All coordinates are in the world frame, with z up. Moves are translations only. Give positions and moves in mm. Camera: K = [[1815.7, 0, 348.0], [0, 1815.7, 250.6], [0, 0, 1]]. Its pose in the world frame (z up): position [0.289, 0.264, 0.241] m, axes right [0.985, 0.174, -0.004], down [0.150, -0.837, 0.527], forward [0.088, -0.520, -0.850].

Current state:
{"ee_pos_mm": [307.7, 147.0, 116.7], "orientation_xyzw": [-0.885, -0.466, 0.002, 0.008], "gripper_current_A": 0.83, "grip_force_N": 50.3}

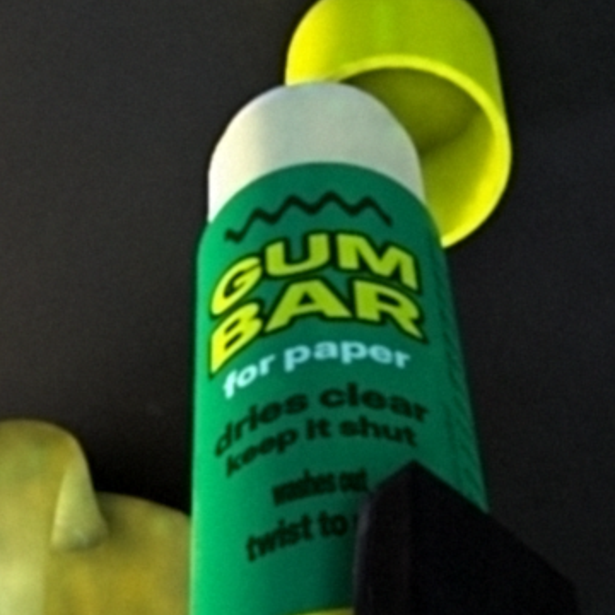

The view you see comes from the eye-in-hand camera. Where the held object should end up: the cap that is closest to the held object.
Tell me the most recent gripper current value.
0.83 A
